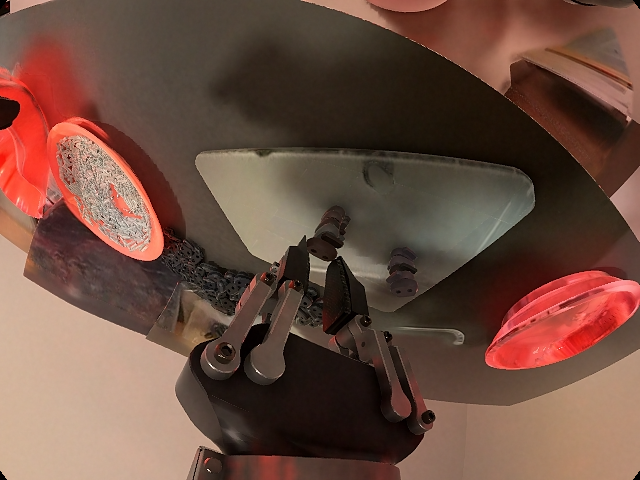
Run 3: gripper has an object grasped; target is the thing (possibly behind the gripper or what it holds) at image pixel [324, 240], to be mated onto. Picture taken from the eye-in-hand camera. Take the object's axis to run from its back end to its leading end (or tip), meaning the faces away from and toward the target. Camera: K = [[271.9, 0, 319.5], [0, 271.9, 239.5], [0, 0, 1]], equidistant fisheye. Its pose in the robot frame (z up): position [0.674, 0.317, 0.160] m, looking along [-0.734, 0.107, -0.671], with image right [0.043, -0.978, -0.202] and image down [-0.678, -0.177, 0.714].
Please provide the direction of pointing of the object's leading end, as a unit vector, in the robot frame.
[0.20, -0.11, -0.97]
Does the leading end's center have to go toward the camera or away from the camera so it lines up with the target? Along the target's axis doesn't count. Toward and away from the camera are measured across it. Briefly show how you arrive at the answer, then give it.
Leading end at [322, 245], target at [324, 240]
Gap along the axis ≈ 7.0 mm
Pushed straight on, it lands at [324, 237]
Its miss has a component of 2.4 px toward the camera
Scale that way ≈ 1.0 px/mm
Offset = 2.4 / 1.0 = 2.4 mm
=> away
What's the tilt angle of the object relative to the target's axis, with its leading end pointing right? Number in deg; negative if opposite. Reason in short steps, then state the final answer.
Leading end at [322, 245]
10 mm back along its center line: [318, 257]
If it were straight, that would be at [319, 256]
The difference has a component of 1.3 px left
At about 1.57 px/mm, that's 1.3 / 1.57 = 0.8 mm
Its back end leans asin(0.8 / 10) = 5° that way, so its leading end points right
=> 5
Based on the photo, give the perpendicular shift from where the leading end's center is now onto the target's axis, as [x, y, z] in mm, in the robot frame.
[-2.5, -0.1, 0.0]
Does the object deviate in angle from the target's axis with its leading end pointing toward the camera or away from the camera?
toward
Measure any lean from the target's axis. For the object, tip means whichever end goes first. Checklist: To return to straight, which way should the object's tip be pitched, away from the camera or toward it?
The tip should be pitched 12° away from the camera.
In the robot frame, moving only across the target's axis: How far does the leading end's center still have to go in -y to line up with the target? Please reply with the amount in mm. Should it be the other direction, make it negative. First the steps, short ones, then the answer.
Move right ≈ 0.4 mm, along [-0.12, -0.99, 0.00]
Move away from the camera ≈ 2.4 mm, along [-0.99, 0.12, 0.00]
y: 0.4 × -0.99 + 2.4 × 0.12 = -0.1 mm
=> 0.1
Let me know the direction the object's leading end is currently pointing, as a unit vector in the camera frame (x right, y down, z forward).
[0.31, -0.81, 0.49]
